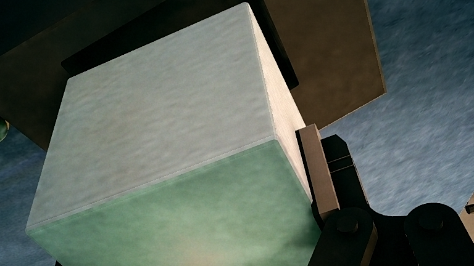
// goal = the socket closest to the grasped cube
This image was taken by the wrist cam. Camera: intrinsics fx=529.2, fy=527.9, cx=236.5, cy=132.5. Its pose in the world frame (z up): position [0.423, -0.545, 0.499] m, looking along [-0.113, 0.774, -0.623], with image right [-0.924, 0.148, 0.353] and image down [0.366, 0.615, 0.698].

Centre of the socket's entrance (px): (194, 76)
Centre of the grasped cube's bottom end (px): (198, 114)
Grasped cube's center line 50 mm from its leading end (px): (200, 211)
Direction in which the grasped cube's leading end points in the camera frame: [-0.07, -0.64, 0.77]
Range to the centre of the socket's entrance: 21.8 cm
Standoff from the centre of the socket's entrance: 20.0 mm
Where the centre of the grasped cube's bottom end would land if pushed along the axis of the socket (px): (183, 81)
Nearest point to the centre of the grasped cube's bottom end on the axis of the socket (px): (210, 108)
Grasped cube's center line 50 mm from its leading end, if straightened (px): (245, 217)
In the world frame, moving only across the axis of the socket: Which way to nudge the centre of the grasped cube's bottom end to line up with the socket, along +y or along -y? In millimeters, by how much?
-y, 0.5 mm
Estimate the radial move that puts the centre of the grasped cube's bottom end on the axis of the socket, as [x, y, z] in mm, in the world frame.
[-4.8, -0.5, 0.0]
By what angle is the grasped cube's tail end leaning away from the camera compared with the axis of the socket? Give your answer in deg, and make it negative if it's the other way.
-13
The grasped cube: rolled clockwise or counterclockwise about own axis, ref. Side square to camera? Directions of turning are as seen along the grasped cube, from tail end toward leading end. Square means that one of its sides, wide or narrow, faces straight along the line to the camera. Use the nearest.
Counterclockwise
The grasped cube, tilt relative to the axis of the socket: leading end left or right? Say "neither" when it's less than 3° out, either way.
Right
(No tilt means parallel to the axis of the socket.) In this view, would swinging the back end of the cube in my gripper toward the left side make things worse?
Yes
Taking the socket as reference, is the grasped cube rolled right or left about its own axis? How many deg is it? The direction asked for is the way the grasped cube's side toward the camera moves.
0°
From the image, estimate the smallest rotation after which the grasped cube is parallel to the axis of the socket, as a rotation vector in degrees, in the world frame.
[-11, -15, 0]
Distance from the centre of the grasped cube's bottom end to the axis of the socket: 4.9 mm
